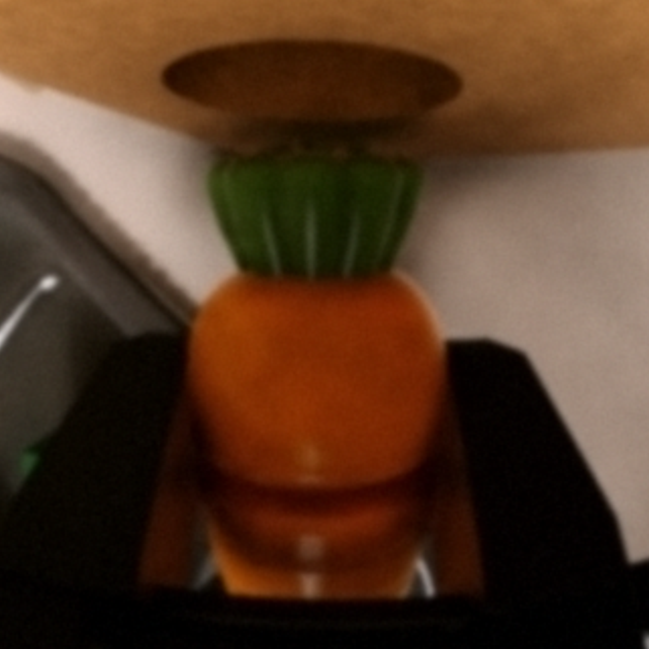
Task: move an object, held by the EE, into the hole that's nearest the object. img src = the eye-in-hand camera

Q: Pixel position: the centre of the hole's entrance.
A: (312, 90)
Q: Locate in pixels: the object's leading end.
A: (315, 140)
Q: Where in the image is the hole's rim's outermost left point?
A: (165, 86)
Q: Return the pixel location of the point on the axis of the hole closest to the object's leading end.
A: (311, 108)
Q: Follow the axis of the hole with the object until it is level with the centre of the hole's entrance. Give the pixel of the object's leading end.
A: (315, 127)
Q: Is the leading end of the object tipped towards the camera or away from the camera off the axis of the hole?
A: towards
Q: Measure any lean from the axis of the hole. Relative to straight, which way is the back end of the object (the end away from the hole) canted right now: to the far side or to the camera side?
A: Far side
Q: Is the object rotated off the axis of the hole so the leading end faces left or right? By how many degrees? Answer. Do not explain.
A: 2° left
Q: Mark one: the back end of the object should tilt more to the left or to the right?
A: left
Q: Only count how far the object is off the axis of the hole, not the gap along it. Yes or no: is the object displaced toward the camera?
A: No
